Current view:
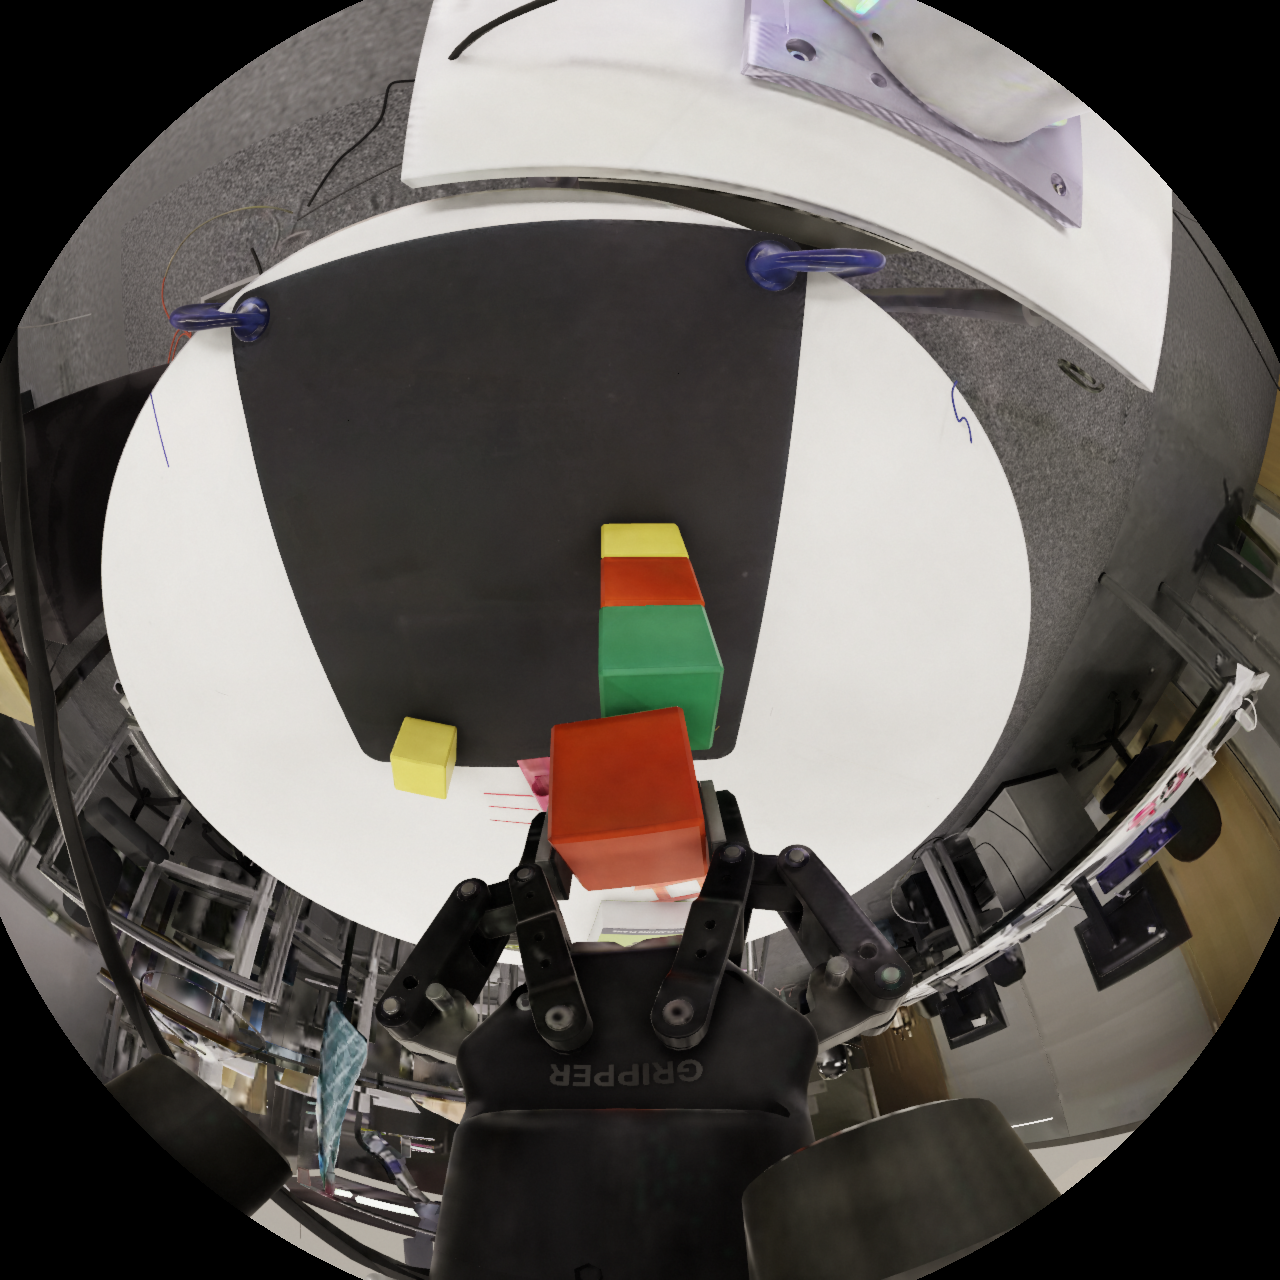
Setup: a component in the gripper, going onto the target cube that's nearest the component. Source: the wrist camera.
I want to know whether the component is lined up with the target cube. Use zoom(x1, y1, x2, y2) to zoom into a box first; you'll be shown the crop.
zoom(450, 590, 790, 930)
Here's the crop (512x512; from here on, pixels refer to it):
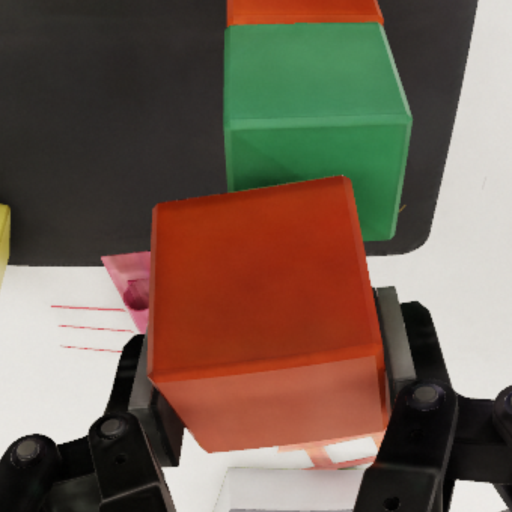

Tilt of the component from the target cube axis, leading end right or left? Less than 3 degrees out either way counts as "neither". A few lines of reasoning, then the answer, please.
Leading end at (265, 242)
30 mm back along its center line: (273, 339)
If it were straight, that would be at (271, 334)
The difference has a component of 0.6 px right
At about 4.09 px/mm, that's 0.6 / 4.09 = 0.1 mm
Its rear end leans asin(0.1 / 30) = 0° that way
So: neither

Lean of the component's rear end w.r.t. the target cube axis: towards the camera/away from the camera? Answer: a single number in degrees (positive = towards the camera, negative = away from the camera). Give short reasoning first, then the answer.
If it were straight, the component would be seen about 49° from end-on
It's seen about 54° from end-on
Its rear end leans 54 - 49 = 5° away from the camera, so its leading end points towards the camera
So: -5

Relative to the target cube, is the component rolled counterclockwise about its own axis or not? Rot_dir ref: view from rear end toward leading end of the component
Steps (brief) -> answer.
Across its leading end, its midline runs from (178, 254) to (355, 228)
Matched to the target cube, that would run from (175, 246) to (355, 237)
So it's rolled about 10° counterclockwise
So: Yes

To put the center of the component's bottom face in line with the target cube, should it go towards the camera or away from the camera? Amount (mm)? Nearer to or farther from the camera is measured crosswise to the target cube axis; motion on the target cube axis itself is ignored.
5.6 mm towards

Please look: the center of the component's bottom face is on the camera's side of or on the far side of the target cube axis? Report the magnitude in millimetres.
5.6 mm to the far side

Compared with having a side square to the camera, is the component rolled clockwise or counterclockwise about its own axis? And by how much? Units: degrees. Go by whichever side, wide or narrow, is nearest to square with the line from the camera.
7 degrees counterclockwise

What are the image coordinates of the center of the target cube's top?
(317, 190)

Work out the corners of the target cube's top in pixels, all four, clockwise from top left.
(226, 127), (412, 120), (393, 242), (233, 250)

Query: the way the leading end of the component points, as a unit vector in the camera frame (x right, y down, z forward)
[-0.08, -0.65, 0.75]

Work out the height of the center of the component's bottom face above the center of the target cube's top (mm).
12.3

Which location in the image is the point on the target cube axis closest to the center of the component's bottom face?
(322, 223)

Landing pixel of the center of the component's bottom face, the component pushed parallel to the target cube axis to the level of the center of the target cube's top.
(263, 210)
